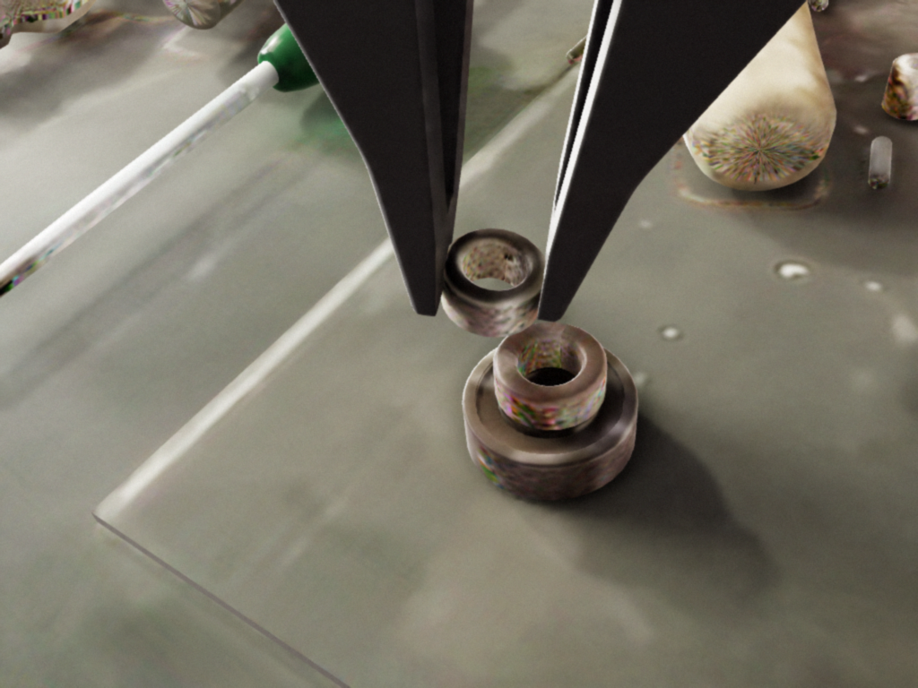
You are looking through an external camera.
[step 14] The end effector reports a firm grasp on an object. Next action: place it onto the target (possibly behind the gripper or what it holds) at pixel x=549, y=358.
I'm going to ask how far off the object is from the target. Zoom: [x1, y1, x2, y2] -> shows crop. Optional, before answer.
[290, 90, 700, 500]
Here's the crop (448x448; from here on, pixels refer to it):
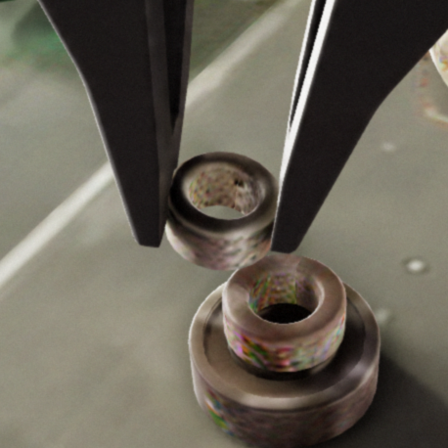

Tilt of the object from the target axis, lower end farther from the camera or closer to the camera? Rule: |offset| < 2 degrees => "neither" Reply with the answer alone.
farther

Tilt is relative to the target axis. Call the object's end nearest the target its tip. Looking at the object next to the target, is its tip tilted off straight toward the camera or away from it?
Its tip is tilted off away from the camera.

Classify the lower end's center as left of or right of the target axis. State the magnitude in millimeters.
9.0 mm left

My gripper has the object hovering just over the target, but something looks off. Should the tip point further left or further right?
Further right.

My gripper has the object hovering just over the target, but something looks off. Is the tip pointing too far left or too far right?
Too far left.

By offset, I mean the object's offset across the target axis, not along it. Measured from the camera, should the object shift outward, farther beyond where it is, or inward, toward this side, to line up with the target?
Inward

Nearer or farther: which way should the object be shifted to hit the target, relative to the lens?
Nearer

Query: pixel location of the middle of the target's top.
[283, 293]

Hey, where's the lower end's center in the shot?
[219, 231]

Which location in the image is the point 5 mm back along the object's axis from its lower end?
[222, 207]

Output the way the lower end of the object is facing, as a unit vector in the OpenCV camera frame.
[-0.05, 0.62, 0.78]

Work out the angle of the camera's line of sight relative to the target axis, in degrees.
43

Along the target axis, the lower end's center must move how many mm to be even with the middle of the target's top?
12.7 mm

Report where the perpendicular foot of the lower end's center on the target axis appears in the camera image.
[282, 233]

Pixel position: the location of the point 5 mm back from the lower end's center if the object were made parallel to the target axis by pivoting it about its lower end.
[217, 205]

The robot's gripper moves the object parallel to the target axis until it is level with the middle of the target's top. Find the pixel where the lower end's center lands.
[224, 291]
